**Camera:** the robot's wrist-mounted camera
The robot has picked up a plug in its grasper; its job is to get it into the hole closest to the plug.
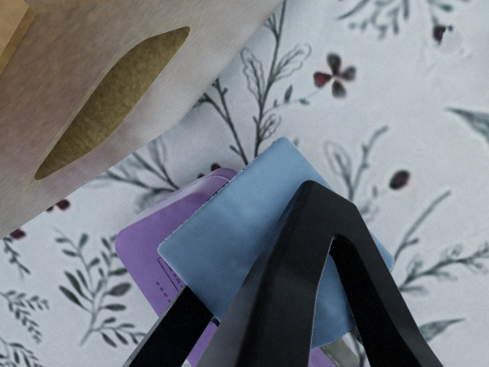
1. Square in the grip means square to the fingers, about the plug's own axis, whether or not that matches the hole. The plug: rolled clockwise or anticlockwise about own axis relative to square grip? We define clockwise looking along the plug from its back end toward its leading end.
Anticlockwise
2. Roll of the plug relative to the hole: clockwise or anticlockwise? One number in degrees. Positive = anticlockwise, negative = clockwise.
19
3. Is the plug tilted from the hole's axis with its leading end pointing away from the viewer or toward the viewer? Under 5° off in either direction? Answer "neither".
neither
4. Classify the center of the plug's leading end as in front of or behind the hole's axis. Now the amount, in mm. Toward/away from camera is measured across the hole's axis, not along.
Behind, 19.2 mm
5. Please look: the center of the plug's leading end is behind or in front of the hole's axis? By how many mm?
Behind, 19.2 mm
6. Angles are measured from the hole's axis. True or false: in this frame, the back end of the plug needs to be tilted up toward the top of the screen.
True
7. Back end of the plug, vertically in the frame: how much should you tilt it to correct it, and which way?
4°, up
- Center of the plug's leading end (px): (216,191)
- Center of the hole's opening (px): (114,103)
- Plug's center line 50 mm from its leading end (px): (357,348)
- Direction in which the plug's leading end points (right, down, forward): [-0.67, -0.75, 0.00]
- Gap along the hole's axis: 27.4 mm
